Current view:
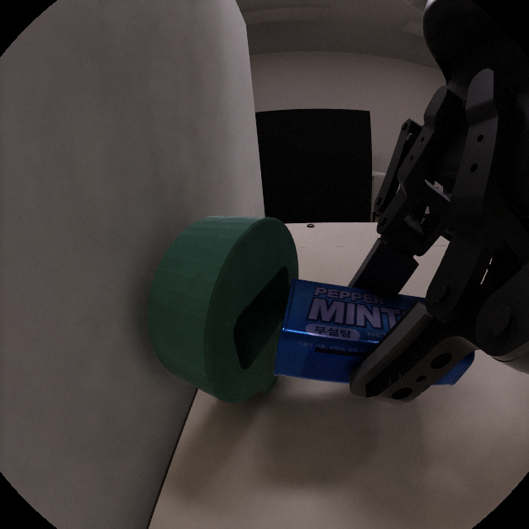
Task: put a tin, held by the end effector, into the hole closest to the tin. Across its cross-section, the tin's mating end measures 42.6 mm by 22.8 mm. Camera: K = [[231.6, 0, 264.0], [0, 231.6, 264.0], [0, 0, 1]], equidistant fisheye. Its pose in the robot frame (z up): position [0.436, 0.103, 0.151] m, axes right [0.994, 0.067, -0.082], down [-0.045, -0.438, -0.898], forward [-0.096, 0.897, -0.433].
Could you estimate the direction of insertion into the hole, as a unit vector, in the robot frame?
[-0.92, 0.39, 0.00]

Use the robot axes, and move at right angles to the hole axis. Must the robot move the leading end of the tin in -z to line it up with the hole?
no

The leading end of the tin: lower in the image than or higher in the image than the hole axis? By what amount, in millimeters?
lower, 1.5 mm

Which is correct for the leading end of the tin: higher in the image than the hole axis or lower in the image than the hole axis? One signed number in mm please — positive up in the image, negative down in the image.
-1.5

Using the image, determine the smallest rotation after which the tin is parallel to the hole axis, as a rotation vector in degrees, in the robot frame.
[-3, -8, -14]

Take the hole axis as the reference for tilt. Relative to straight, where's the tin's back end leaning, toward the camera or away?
It's leaning away from the camera.

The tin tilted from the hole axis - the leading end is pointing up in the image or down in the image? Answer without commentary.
down

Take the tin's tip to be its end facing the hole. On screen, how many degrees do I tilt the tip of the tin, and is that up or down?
3°, up
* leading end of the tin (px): [283, 322]
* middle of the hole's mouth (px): [267, 314]
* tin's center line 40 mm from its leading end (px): [379, 335]
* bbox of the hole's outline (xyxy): [230, 260, 289, 376]
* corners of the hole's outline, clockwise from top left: [287, 260], [289, 308], [243, 376], [230, 324]
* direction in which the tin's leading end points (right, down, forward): [-0.98, -0.15, 0.16]
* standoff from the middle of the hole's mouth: 6.8 mm
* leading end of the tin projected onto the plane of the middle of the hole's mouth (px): [268, 318]
